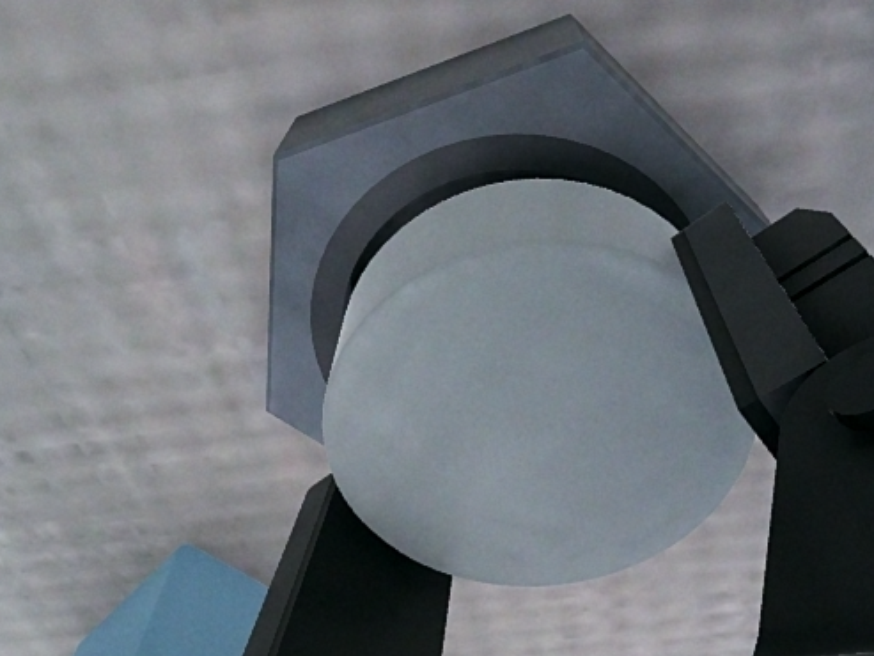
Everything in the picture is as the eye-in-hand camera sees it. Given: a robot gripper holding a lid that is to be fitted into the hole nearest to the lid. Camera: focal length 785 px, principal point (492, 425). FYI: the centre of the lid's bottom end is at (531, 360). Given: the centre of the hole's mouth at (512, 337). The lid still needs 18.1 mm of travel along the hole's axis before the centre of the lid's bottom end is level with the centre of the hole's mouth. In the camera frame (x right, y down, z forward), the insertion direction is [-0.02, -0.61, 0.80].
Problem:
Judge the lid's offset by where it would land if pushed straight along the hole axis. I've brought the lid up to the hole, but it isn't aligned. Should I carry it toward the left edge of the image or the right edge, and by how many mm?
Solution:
The left edge, 2.4 mm
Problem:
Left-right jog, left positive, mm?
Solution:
2.4 mm
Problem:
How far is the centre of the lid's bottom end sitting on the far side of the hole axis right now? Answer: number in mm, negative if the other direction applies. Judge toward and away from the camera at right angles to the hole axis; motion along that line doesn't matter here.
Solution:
-7.0
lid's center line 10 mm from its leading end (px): (536, 405)
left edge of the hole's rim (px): (345, 354)
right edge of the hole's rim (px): (682, 320)
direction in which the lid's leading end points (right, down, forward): [-0.02, -0.62, 0.79]
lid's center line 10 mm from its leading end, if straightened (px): (536, 404)
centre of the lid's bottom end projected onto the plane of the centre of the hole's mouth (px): (524, 296)
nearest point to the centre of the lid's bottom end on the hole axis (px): (517, 404)
